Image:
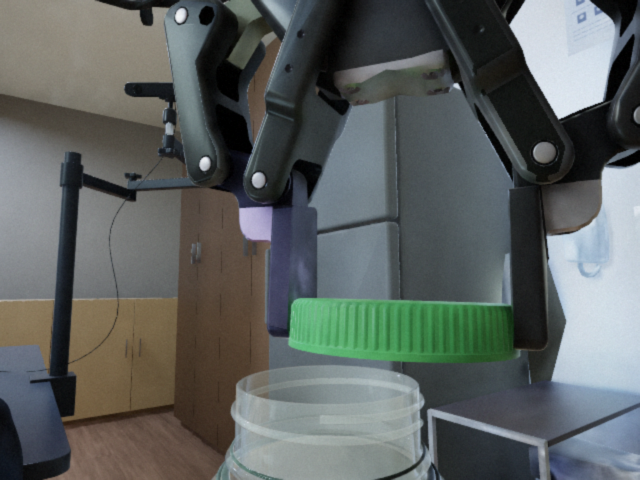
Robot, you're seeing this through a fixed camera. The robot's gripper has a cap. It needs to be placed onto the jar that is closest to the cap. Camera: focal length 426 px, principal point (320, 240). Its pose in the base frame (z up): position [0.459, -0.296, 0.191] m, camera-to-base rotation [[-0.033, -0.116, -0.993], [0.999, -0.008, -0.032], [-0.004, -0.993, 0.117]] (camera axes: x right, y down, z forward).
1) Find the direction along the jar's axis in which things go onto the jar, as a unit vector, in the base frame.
[0.00, 0.00, -1.00]
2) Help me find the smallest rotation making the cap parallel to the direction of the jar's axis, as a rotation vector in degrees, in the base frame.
[2, 1, 0]
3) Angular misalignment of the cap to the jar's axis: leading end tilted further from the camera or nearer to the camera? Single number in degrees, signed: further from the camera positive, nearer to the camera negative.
-2
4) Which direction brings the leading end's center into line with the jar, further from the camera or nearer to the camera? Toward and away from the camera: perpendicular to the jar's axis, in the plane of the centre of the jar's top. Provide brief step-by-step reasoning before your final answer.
Leading end at (398, 346), jar at (327, 380)
Gap along the axis ≈ 8.6 mm
Pushed straight on, it lands at (399, 379)
Its miss has a component of 2.4 px further from the camera
Scale that way ≈ 0.79 px/mm
Offset = 2.4 / 0.79 = 3.0 mm
Final answer: Nearer
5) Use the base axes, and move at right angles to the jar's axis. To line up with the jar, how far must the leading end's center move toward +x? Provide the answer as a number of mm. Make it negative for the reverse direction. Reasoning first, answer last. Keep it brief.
Move to the right ≈ -19.2 mm, along [0.07, 1.00, 0.00]
Move further from the camera ≈ -3.0 mm, along [-1.00, 0.07, 0.00]
x: -19.2 × 0.07 + -3.0 × -1.0 = 1.7 mm
Final answer: 1.7
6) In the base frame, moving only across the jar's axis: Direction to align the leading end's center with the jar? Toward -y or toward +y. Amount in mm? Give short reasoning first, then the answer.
Move to the right ≈ -19.2 mm, along [0.07, 1.00, 0.00]
Move further from the camera ≈ -3.0 mm, along [-1.00, 0.07, 0.00]
y: -19.2 × 1.0 + -3.0 × 0.07 = -19.4 mm
Final answer: 19.4 mm -y
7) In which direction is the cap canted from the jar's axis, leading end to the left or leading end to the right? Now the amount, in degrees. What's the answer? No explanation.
2° left
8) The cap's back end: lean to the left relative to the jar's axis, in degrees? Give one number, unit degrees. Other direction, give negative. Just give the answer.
-2
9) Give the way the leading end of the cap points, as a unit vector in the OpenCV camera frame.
[-0.03, 0.99, -0.14]
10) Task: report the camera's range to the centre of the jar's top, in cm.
11.9 cm
